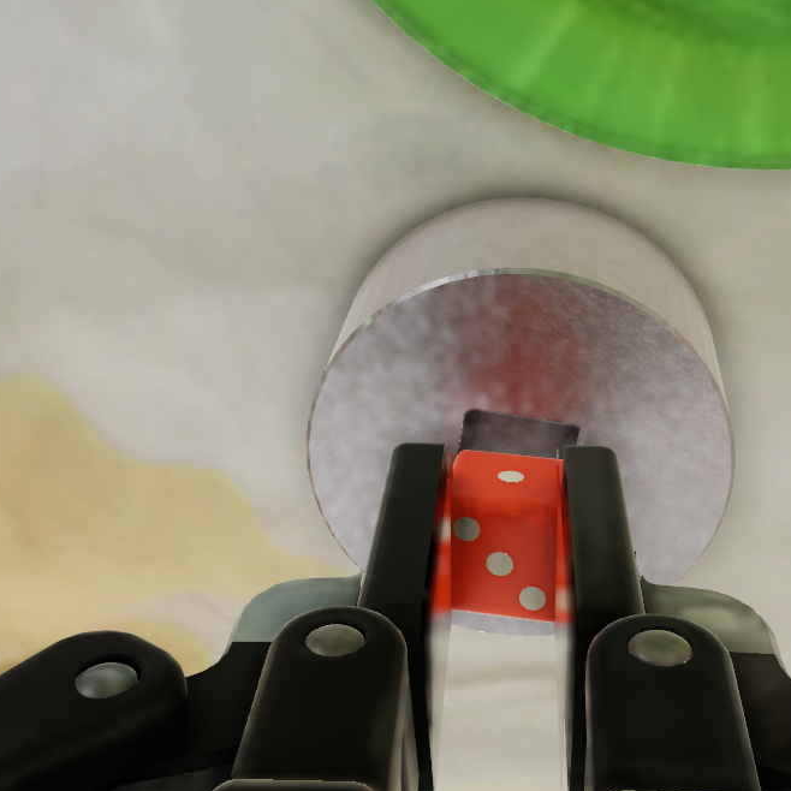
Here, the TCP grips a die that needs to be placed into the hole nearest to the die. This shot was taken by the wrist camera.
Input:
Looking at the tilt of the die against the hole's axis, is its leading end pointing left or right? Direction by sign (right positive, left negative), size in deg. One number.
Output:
4.4
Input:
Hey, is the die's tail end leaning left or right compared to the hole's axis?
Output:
Left
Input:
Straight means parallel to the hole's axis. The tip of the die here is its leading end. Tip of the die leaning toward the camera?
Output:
No
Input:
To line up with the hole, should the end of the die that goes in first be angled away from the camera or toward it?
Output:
toward
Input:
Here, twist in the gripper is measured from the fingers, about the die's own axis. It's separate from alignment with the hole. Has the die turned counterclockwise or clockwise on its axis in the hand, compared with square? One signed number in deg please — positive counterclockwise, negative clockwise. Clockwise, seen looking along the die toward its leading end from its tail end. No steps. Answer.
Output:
-2.3
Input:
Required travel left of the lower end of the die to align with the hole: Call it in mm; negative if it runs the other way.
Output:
0.3
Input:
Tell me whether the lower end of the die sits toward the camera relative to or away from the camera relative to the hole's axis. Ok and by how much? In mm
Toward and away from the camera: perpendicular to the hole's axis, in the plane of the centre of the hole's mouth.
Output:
Away, 0.1 mm
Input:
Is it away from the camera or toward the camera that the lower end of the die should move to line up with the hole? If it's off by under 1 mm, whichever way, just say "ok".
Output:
ok
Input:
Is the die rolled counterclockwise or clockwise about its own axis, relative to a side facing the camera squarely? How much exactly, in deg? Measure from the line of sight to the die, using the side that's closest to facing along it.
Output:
Counterclockwise, 10.2°
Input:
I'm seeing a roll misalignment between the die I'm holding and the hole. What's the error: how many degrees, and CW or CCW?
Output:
6.6° CCW
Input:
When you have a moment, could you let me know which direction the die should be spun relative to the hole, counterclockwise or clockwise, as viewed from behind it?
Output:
Clockwise
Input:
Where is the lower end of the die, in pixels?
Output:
[515, 505]
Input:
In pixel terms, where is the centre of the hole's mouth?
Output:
[516, 468]
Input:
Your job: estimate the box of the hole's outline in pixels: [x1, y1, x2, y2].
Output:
[448, 406, 587, 528]
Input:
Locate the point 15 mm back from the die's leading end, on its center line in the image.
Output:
[500, 561]
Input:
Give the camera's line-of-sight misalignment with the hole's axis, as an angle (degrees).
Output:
31.4°
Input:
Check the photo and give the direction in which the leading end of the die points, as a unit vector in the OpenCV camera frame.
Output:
[0.18, -0.34, 0.92]
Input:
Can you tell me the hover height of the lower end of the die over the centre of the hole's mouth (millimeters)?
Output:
8.9 mm
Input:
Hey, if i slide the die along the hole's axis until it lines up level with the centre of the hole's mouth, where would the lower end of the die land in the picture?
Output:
[518, 469]
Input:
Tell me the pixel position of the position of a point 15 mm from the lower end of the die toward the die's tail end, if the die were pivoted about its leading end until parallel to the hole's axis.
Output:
[508, 575]
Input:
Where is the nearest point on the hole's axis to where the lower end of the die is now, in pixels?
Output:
[512, 504]
